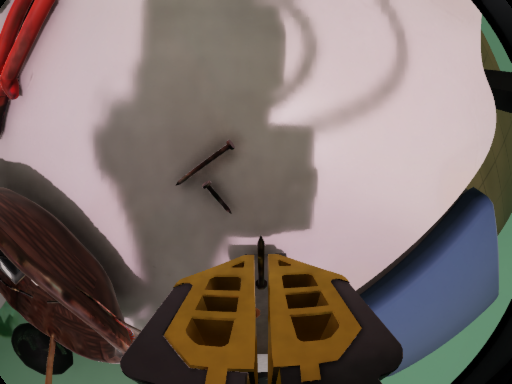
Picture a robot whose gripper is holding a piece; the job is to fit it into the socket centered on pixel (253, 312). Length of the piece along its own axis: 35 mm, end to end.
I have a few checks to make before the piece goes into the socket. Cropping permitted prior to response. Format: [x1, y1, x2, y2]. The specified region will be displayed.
[220, 230, 330, 340]
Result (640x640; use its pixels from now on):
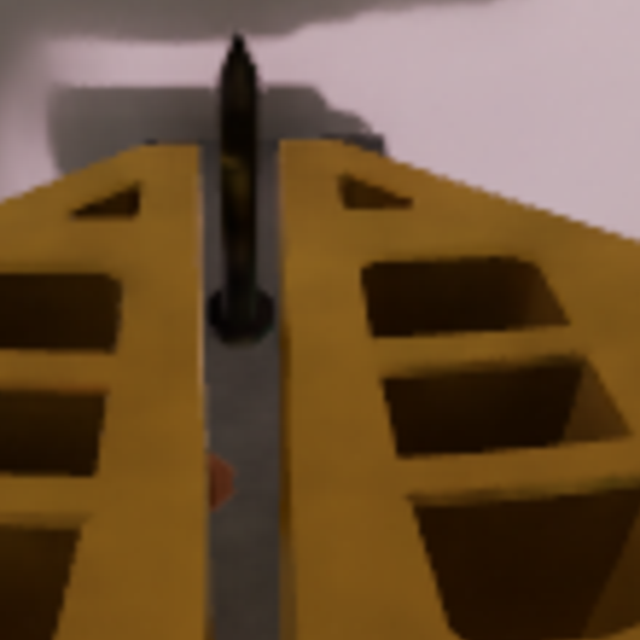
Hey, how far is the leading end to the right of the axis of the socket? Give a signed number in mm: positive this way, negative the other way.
+4.3
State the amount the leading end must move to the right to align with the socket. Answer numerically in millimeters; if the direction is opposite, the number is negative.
-4.3
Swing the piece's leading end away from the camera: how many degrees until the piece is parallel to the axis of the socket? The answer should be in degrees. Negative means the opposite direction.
-7.1
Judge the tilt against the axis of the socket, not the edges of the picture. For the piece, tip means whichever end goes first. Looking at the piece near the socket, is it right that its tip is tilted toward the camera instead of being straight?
No
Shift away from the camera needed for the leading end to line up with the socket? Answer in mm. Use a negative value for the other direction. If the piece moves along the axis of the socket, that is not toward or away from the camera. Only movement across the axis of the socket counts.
-3.4
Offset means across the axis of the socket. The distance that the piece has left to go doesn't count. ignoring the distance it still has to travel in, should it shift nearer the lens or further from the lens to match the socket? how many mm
nearer the lens, 3.4 mm
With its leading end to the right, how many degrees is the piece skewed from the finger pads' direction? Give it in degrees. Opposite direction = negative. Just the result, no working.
+0.1
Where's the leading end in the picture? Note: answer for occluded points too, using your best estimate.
(239,319)
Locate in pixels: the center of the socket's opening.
(197,481)
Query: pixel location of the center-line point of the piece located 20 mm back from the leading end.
(238,174)
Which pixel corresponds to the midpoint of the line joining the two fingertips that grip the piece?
(240,179)
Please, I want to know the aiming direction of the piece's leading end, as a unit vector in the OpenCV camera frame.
[0.02, 0.84, 0.54]
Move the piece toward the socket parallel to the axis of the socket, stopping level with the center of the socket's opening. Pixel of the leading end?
(241,451)
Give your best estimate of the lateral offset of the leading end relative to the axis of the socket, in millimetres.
5.4 mm
